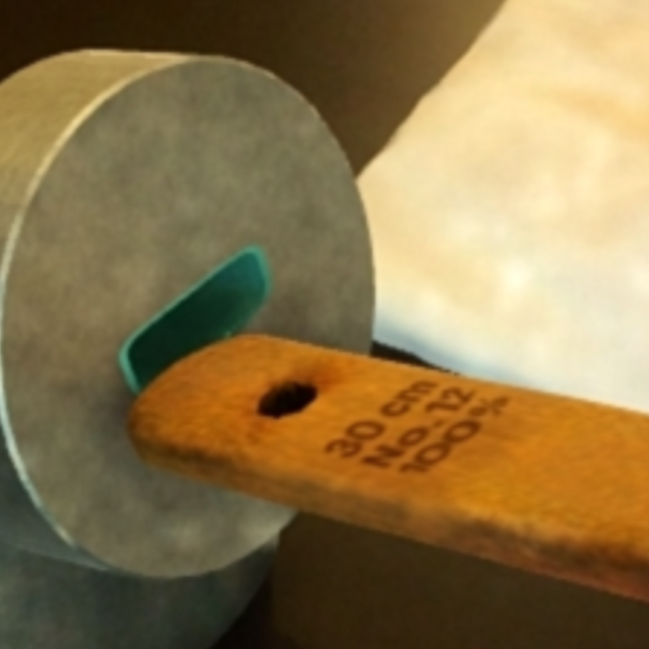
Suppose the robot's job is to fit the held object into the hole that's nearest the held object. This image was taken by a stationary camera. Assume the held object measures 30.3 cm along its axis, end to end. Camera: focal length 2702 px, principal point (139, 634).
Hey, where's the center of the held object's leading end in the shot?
(173, 394)
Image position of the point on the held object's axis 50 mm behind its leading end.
(502, 468)
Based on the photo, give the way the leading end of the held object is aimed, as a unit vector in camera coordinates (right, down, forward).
[-0.66, -0.21, 0.72]
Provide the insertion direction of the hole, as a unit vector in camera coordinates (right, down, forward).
[-0.67, -0.19, 0.72]
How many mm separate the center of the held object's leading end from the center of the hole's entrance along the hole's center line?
2 mm
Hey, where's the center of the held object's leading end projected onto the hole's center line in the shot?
(211, 325)
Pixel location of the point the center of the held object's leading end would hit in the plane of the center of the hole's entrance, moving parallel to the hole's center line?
(161, 392)
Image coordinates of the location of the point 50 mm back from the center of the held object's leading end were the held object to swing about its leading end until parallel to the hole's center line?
(506, 455)
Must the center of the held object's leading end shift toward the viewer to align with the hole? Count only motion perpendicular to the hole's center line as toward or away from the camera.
No
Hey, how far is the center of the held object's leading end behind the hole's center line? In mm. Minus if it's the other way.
-4
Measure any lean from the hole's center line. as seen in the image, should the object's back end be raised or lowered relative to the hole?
it should be raised.
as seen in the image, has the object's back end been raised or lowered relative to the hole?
it's been lowered.
